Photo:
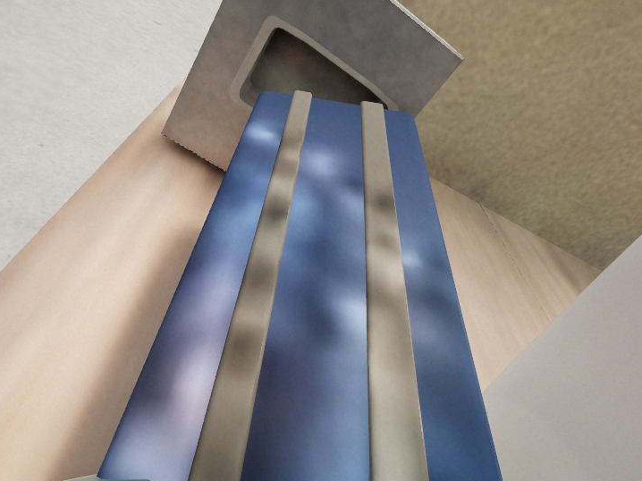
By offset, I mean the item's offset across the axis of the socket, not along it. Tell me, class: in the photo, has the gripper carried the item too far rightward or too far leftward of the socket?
It has carried it too far rightward.

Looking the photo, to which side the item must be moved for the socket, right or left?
Left

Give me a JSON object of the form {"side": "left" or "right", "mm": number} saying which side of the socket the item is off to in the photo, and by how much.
{"side": "right", "mm": 9}

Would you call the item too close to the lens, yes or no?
No

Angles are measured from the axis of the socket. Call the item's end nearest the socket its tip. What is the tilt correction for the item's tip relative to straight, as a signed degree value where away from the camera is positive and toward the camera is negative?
+6.9°

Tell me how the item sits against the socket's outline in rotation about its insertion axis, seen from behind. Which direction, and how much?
Counterclockwise, 25.7 degrees
